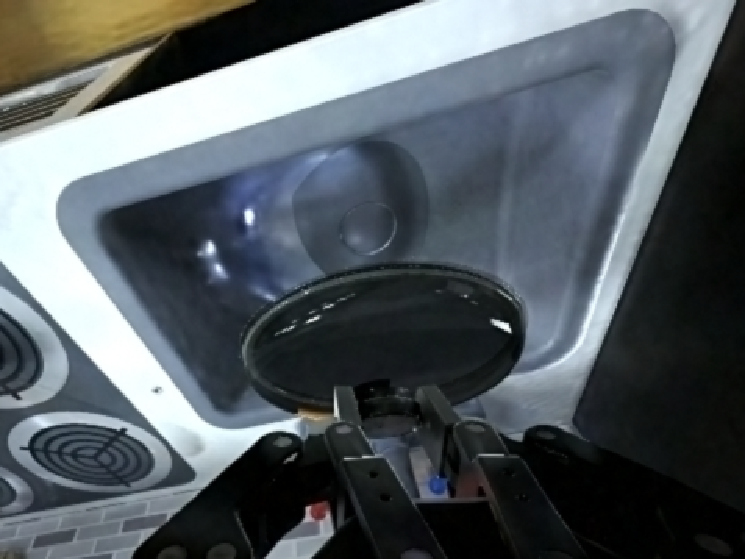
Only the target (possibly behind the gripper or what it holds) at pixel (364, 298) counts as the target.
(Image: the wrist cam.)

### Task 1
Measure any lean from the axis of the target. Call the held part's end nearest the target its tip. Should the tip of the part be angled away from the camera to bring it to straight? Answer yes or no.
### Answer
yes

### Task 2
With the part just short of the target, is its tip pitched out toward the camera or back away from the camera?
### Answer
Out toward the camera

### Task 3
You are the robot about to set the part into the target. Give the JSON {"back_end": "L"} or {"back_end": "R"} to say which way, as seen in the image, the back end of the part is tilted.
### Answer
{"back_end": "L"}

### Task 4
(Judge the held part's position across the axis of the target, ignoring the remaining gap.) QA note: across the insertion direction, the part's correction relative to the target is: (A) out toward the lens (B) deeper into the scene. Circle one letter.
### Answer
B

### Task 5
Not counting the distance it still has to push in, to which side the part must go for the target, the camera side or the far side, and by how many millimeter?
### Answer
To the far side, 9.8 mm.
